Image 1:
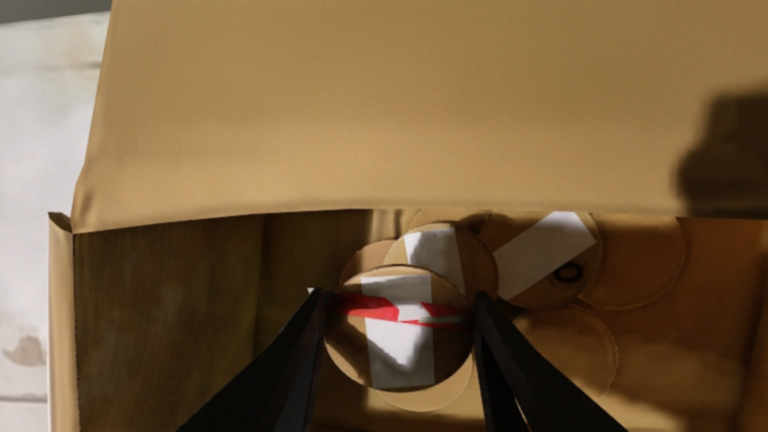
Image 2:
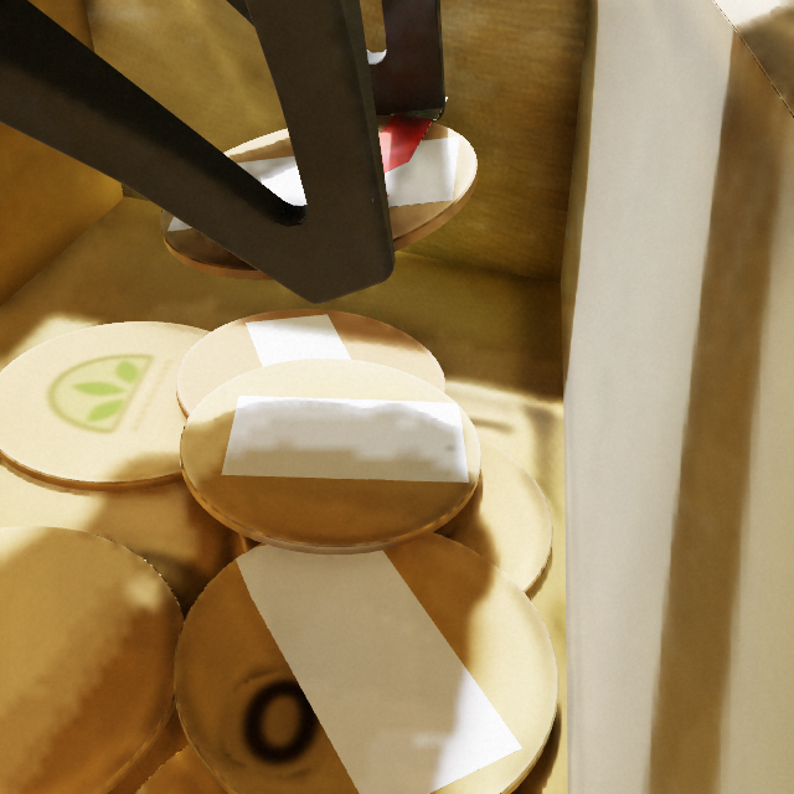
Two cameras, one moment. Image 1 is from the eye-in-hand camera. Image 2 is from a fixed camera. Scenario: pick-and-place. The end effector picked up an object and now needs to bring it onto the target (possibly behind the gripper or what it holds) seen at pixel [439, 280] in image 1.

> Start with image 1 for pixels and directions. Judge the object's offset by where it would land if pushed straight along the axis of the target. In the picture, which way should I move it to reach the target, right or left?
right
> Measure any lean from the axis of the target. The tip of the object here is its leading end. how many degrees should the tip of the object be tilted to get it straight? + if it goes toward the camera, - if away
-13°
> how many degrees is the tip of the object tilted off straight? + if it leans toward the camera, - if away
+13°
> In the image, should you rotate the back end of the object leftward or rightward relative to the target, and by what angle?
Leftward, 6°
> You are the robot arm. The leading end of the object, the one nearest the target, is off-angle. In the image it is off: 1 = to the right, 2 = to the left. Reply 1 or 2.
2
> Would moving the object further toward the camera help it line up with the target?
Yes
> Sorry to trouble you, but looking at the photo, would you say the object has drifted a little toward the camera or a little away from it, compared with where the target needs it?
away
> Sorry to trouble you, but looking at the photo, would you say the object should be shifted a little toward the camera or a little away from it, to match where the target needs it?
toward
